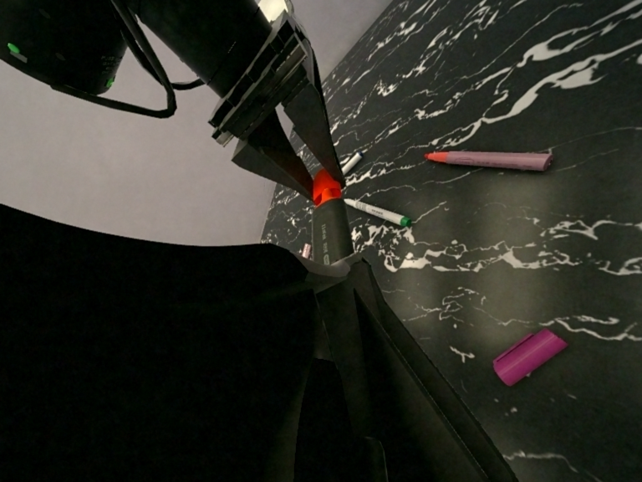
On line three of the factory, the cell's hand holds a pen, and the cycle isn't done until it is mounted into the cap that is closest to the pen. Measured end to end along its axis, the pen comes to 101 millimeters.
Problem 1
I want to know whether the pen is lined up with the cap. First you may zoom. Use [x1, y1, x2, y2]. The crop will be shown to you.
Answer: [280, 140, 380, 240]
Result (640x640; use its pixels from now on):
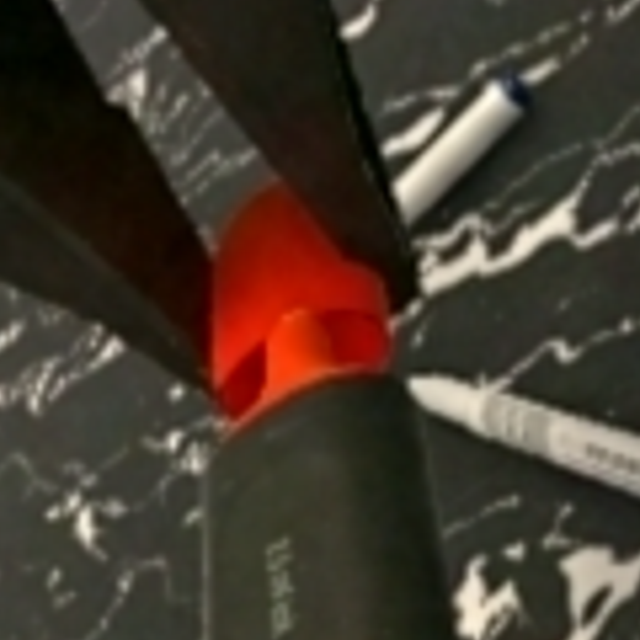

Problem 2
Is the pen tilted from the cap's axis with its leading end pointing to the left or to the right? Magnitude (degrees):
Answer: 0°

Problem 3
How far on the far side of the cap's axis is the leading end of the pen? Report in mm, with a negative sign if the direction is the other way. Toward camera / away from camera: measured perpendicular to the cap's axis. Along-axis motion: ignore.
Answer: -11.6

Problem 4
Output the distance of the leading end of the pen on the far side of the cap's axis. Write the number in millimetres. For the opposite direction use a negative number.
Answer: -11.6

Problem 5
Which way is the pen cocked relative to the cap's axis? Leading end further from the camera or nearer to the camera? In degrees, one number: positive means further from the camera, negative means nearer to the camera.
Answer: +7

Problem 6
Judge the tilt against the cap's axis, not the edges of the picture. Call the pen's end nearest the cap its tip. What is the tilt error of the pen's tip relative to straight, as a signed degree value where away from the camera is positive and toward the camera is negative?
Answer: +7°

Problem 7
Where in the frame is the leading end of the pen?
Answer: (295,313)

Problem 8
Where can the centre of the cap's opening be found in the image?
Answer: (302,373)

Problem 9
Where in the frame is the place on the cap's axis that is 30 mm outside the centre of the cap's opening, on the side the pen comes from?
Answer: (320,546)

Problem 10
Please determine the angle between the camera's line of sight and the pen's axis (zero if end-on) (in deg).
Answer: 34

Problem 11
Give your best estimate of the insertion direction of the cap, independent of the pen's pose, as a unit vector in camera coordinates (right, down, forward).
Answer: [-0.05, -0.83, 0.56]

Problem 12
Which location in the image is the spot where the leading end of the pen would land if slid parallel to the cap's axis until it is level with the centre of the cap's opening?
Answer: (294,307)
